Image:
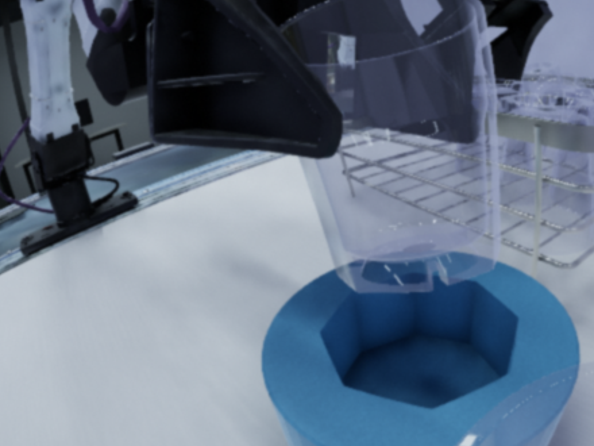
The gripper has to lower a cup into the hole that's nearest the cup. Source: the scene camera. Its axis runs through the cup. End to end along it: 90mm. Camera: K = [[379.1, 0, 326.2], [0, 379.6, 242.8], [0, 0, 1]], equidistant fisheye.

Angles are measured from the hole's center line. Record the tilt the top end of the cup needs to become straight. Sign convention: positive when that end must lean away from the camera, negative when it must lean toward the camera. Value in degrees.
-14°
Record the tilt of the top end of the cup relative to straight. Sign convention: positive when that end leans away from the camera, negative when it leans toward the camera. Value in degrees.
14°
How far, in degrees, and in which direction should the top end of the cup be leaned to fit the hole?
7° to the right
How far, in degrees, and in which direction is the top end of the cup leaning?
7° to the left
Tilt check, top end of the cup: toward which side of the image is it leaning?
Left
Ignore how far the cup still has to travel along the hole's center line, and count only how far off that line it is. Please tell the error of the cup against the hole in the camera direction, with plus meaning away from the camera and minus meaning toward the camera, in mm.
+16.1 mm
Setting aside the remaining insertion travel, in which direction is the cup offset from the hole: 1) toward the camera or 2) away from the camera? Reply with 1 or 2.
2
